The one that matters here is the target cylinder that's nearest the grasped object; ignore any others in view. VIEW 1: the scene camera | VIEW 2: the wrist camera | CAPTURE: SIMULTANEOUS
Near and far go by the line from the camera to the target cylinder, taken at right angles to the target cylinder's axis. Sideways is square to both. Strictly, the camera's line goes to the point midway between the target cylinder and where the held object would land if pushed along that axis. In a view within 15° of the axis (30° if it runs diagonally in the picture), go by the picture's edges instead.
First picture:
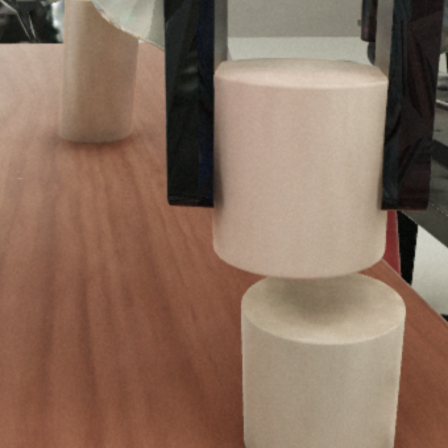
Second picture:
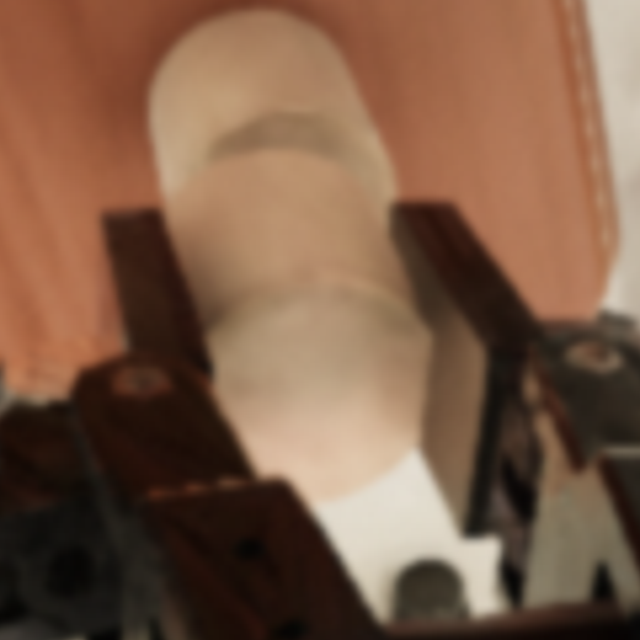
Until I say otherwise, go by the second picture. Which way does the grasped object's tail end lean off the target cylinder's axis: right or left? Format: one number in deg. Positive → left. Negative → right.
-1
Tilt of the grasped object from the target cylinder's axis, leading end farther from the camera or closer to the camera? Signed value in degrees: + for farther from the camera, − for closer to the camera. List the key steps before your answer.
If it were straight, the grasped object would be seen about 35° from end-on
It's seen about 33° from end-on
Its tail end leans 35 - 33 = 2° closer to the camera, so its leading end points farther from the camera
=> 2
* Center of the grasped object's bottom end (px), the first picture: (299, 246)
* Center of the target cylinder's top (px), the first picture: (323, 300)
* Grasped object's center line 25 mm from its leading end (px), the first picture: (303, 97)
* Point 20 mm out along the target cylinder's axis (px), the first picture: (328, 192)
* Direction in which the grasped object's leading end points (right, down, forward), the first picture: [-0.03, 0.92, 0.40]
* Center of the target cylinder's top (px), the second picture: (285, 212)
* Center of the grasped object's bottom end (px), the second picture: (264, 256)
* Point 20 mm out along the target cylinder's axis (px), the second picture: (317, 304)
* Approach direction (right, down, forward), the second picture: [-0.03, -0.51, 0.86]
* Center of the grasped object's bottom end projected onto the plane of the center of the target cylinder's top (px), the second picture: (250, 212)
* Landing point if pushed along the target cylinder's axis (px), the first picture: (297, 299)
